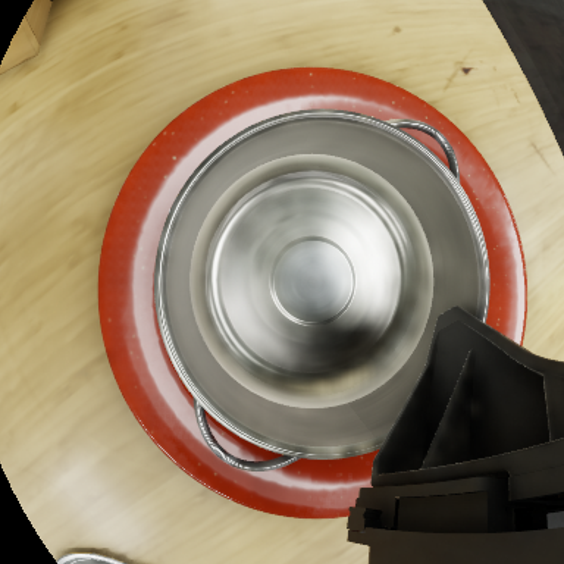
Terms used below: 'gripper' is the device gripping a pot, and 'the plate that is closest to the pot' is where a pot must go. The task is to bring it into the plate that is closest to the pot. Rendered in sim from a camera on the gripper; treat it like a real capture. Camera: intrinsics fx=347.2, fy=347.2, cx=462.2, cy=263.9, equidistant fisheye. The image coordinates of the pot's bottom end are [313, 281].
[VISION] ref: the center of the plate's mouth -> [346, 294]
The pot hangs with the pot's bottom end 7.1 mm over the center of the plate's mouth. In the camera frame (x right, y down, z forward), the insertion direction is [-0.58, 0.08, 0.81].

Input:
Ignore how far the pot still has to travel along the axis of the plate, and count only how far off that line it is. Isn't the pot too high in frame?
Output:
Yes

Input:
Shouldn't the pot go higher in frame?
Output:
No

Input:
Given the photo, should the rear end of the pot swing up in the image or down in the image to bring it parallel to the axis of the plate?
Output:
up

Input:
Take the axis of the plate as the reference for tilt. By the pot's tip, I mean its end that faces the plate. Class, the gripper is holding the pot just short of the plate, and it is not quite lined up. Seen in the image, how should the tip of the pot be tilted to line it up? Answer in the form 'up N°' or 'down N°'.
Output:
down 5°

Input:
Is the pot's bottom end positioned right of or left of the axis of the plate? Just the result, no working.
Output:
left

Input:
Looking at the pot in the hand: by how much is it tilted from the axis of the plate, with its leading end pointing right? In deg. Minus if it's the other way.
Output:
+2

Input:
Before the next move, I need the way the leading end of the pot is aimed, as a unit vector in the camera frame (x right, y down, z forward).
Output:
[-0.55, 0.01, 0.84]

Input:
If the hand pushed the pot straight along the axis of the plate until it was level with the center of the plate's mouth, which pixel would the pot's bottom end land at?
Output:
[310, 281]
